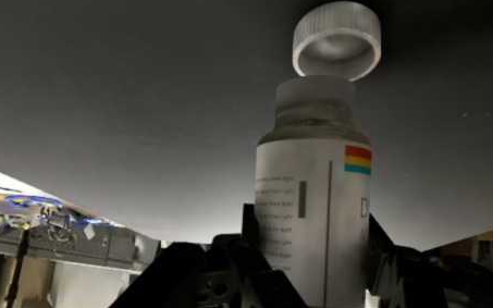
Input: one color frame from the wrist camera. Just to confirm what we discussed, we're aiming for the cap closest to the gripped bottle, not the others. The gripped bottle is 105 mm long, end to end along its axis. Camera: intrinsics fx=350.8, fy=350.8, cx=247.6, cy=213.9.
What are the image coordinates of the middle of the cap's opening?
[335, 60]
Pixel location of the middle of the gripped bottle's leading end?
[315, 90]
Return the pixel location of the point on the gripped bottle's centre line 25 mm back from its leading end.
[312, 146]
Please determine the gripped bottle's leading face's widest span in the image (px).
79
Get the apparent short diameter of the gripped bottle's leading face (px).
27
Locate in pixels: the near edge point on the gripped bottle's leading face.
[314, 75]
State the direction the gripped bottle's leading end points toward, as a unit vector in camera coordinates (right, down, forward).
[0.04, -1.00, -0.01]
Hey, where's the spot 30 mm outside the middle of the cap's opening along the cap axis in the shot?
[333, 119]
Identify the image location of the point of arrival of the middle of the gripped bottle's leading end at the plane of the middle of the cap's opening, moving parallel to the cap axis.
[316, 55]
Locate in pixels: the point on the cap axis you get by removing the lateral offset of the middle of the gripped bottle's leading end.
[334, 94]
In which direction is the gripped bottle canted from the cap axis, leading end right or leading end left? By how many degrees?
1° right
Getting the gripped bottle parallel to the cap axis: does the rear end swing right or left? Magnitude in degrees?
1° right
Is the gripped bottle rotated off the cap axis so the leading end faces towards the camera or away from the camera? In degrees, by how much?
13° towards
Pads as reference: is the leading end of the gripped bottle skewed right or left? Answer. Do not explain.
left
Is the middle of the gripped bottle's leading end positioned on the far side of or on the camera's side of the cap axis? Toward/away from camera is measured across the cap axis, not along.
camera's side
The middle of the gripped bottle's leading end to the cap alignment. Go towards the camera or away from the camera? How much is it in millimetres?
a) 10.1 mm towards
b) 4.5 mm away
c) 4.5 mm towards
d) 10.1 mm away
b
